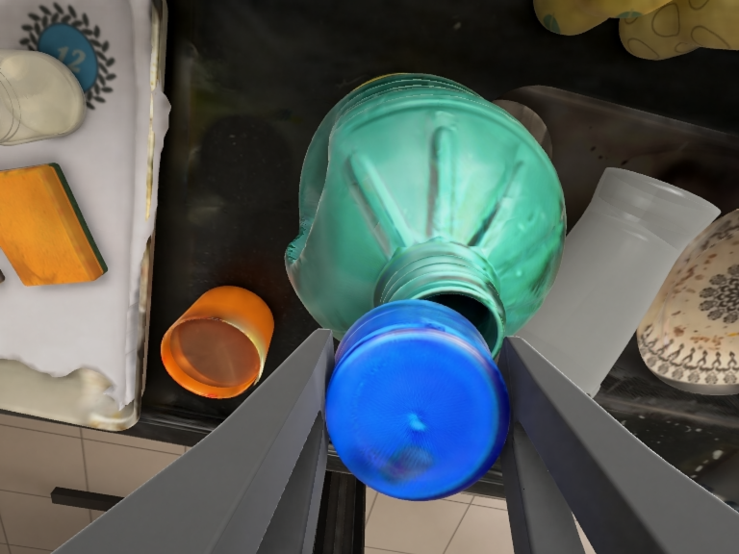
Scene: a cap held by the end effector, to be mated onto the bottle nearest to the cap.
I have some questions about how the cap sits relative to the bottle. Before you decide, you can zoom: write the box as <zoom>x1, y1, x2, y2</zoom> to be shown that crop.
<zoom>260, 190, 560, 490</zoom>
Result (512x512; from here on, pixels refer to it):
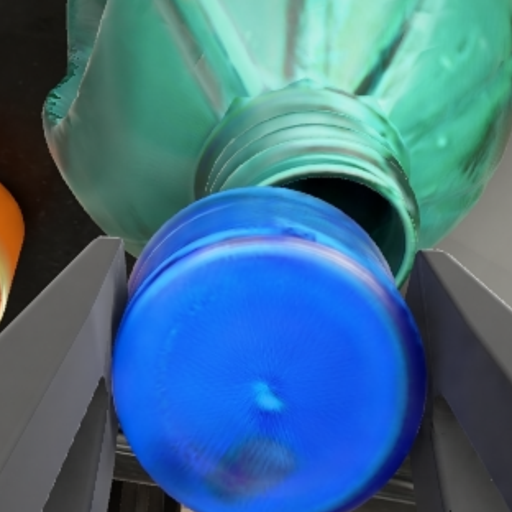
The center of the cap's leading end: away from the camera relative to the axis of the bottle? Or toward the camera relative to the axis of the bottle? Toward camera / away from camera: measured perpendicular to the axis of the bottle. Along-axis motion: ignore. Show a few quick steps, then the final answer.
Leading end at (259, 318), bottle at (318, 255)
Gap along the axis ≈ 9.1 mm
Pushed straight on, it lands at (254, 275)
Its miss has a component of 9.2 px away from the camera
Scale that way ≈ 5.88 px/mm
Offset = 9.2 / 5.88 = 1.6 mm
=> Away
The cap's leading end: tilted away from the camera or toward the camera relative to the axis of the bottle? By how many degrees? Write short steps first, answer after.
Leading end at (259, 318)
20 mm back along its center line: (267, 387)
If it were straight, that would be at (274, 448)
The difference has a component of 51.2 px toward the camera
At about 7.16 px/mm, that's 51.2 / 7.16 = 7.2 mm
Its tail end leans asin(7.2 / 20) = 21° that way, so its leading end points away from the camera
=> Away, 21°
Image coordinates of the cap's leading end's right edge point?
(395, 296)
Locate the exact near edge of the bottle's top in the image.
(304, 169)
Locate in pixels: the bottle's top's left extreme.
(221, 272)
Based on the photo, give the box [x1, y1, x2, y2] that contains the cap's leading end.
[126, 185, 396, 447]
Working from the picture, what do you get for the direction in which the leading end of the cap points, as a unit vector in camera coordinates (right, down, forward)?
[0.06, -0.10, 0.99]
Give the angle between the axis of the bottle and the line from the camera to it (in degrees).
36°
